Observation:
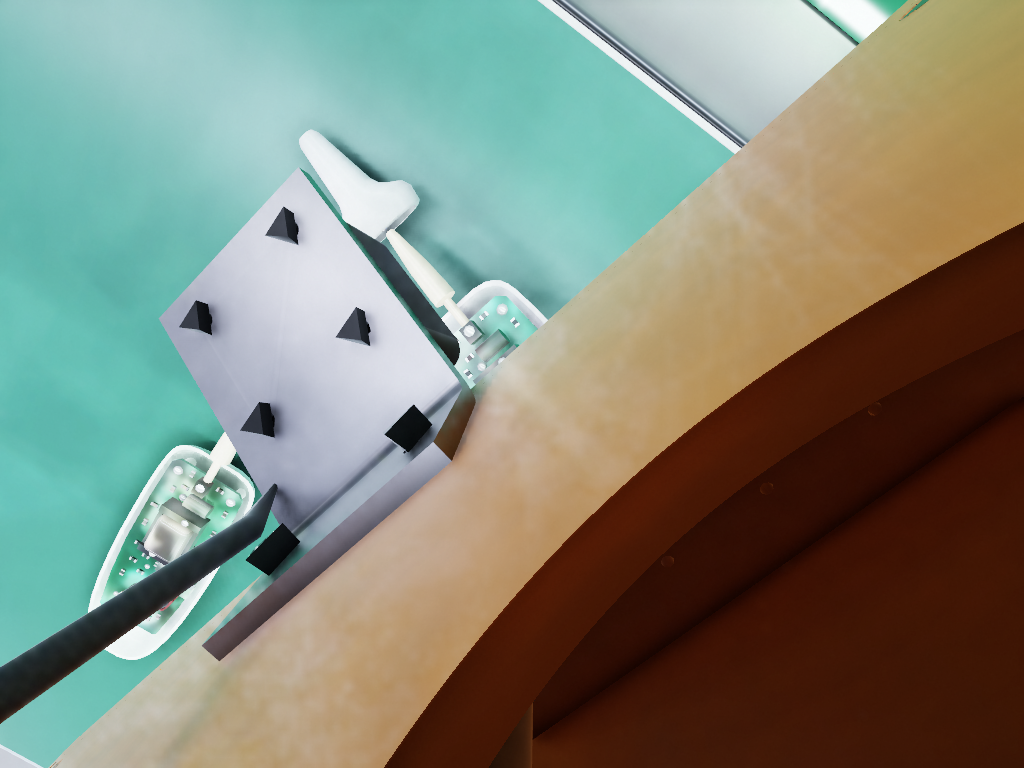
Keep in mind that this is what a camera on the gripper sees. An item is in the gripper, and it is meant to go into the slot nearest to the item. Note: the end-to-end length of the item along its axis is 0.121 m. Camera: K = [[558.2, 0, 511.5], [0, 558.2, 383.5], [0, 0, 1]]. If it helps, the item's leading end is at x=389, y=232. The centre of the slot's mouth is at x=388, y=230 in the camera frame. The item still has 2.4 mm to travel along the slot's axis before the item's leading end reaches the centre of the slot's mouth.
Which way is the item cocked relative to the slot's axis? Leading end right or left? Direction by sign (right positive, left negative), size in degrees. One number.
1
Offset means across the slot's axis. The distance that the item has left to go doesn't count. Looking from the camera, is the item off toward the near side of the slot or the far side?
Near side
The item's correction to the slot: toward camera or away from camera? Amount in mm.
Away from camera, 9.9 mm.
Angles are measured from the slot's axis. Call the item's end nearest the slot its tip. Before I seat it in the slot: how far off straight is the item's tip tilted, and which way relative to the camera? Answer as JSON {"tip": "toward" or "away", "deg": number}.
{"tip": "away", "deg": 13}
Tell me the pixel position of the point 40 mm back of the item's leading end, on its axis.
x=481, y=342
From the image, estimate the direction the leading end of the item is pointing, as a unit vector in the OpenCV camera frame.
[-0.64, -0.77, 0.07]
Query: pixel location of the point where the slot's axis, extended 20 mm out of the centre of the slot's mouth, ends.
x=434, y=283
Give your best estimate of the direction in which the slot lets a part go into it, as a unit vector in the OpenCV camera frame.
[-0.65, -0.74, -0.16]
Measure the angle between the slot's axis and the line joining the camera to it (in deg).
80 deg
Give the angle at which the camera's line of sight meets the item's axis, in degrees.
67 deg
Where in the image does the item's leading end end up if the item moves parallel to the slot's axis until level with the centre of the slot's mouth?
x=383, y=225
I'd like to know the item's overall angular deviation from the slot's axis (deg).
13 deg
